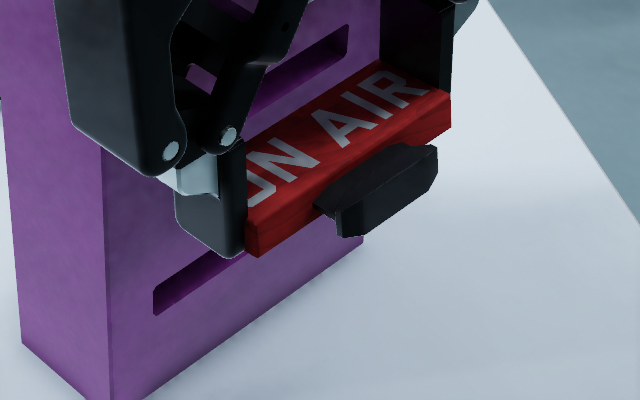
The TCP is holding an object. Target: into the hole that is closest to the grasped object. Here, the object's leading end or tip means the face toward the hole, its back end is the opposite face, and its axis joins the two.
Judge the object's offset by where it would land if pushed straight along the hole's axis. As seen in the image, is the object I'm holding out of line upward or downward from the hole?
downward

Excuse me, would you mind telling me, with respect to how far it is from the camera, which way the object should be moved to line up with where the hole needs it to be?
Farther from the camera

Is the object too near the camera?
Yes

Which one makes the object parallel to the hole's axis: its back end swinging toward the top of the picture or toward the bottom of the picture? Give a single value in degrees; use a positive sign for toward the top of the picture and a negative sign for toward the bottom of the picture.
-5.7

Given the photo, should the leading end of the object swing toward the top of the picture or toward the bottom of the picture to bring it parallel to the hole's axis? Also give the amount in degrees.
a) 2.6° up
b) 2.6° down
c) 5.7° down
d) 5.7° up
d

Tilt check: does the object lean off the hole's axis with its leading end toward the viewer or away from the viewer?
away

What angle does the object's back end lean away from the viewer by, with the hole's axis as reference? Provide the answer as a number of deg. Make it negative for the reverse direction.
-7.7

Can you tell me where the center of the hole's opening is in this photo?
[253, 98]

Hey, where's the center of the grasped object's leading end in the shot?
[283, 133]

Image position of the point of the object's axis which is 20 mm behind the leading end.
[336, 162]

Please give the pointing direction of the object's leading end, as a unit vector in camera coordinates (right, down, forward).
[-0.71, -0.40, 0.58]

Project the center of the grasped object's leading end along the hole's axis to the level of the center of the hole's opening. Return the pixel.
[239, 101]

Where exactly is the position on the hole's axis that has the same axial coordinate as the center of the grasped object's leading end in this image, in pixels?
[296, 129]

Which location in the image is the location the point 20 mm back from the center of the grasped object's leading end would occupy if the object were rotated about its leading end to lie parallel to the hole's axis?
[337, 172]
